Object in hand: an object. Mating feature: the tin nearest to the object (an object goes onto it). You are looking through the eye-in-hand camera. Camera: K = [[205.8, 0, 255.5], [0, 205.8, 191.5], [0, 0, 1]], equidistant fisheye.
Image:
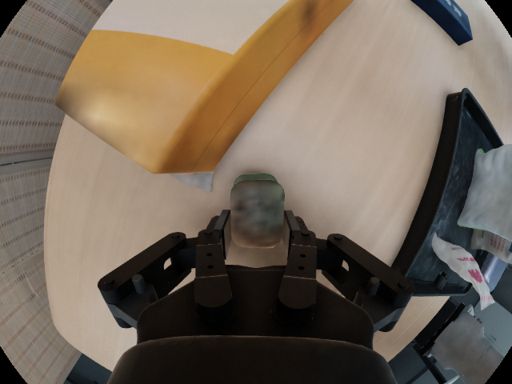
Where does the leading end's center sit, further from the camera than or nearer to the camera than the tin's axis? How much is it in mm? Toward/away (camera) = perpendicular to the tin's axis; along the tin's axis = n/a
further, 0.1 mm

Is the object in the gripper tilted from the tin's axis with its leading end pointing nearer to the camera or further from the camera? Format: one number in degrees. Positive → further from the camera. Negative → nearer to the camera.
0

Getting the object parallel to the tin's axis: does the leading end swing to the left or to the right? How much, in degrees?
left, 4°
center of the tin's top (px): [255, 204]
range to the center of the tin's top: 17.9 cm
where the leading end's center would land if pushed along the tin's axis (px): [255, 204]
